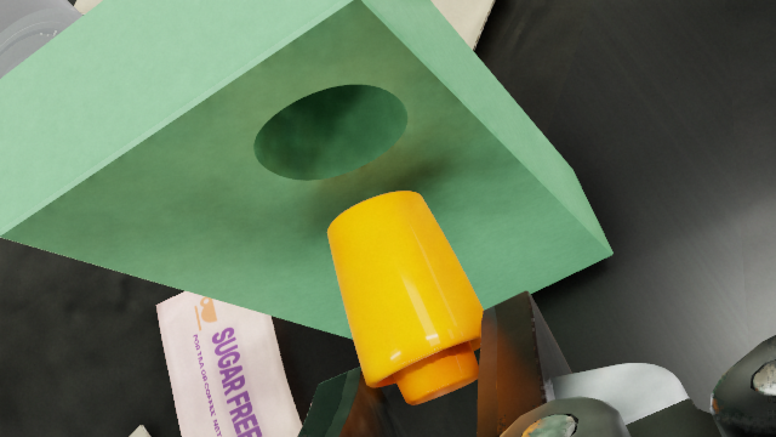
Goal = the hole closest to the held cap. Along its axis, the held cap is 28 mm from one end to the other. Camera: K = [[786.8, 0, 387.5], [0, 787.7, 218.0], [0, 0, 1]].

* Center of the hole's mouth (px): (332, 135)

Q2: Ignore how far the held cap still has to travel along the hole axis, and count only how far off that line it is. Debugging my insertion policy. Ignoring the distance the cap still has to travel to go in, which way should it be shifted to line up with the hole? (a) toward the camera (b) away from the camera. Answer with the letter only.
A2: a

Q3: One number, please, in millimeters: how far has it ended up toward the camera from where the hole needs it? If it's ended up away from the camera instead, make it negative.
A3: -13.3 mm
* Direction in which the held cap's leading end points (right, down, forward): [-0.35, -0.88, 0.32]
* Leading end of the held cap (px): (374, 213)
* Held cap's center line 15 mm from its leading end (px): (411, 307)

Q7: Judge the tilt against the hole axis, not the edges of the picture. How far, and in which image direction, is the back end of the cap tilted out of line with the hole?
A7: 3° to the right

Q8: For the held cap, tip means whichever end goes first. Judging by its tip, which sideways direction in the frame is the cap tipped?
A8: Left

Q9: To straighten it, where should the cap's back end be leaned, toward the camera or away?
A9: It should be leaned toward the camera.

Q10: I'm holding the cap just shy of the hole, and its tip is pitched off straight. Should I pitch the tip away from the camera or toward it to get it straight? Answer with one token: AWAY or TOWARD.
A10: AWAY
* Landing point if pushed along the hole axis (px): (361, 177)
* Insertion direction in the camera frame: [-0.29, -0.85, 0.45]

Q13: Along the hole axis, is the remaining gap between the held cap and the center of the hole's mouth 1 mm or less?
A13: No
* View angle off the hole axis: 57°
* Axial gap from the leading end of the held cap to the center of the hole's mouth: 6.5 mm
